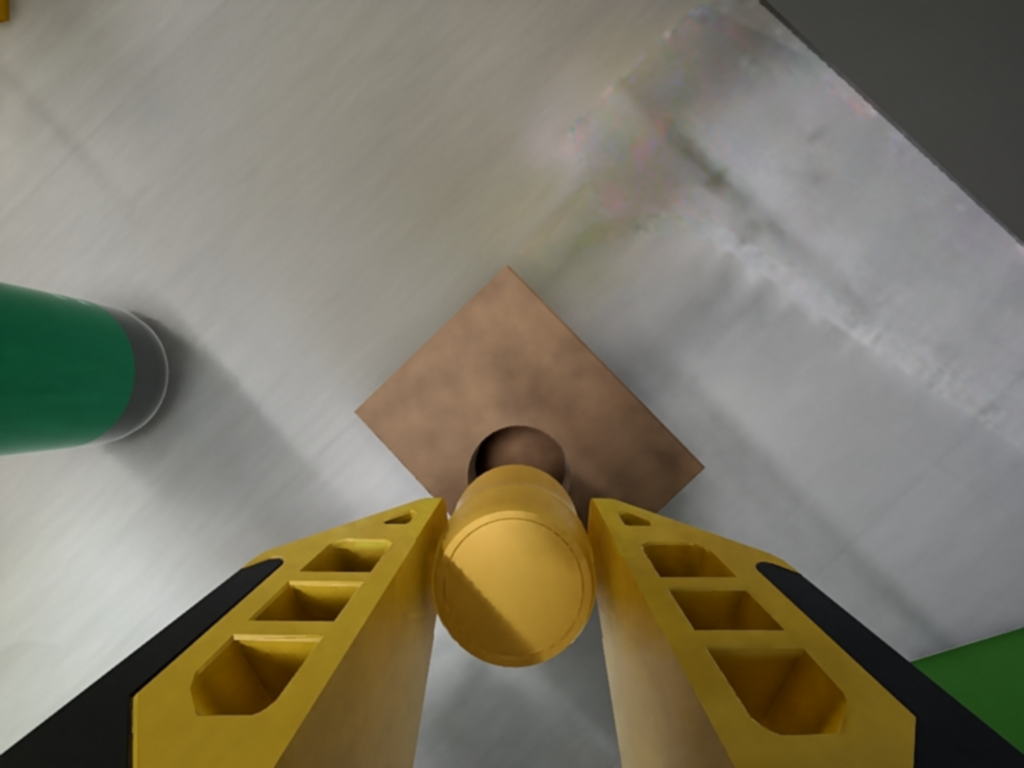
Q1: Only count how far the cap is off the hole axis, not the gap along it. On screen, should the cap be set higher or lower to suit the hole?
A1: higher
